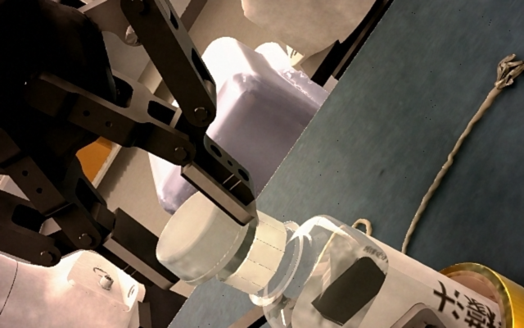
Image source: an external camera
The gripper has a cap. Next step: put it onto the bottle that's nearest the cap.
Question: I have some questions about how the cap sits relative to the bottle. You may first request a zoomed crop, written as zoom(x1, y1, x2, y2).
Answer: zoom(160, 158, 330, 328)
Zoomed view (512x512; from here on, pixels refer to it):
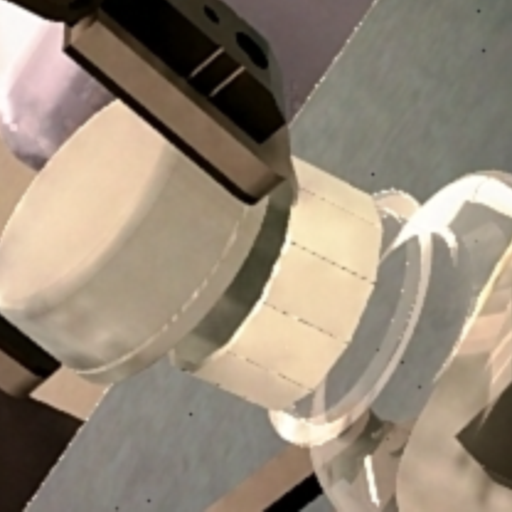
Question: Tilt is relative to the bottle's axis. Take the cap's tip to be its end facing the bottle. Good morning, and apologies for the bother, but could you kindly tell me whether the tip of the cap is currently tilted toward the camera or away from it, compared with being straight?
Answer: Away
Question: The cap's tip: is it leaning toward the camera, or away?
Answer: away
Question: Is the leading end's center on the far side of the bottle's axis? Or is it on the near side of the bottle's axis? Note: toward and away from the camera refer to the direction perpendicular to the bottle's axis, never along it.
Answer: Far side
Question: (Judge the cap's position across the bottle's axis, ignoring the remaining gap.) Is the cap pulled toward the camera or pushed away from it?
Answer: pushed
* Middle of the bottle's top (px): (229, 259)
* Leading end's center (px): (171, 267)
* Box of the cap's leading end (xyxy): [74, 153, 270, 386]
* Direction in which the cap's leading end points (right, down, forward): [0.70, 0.61, 0.37]
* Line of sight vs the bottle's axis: 67°
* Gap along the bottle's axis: 6 mm
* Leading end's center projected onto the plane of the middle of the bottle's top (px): (205, 283)
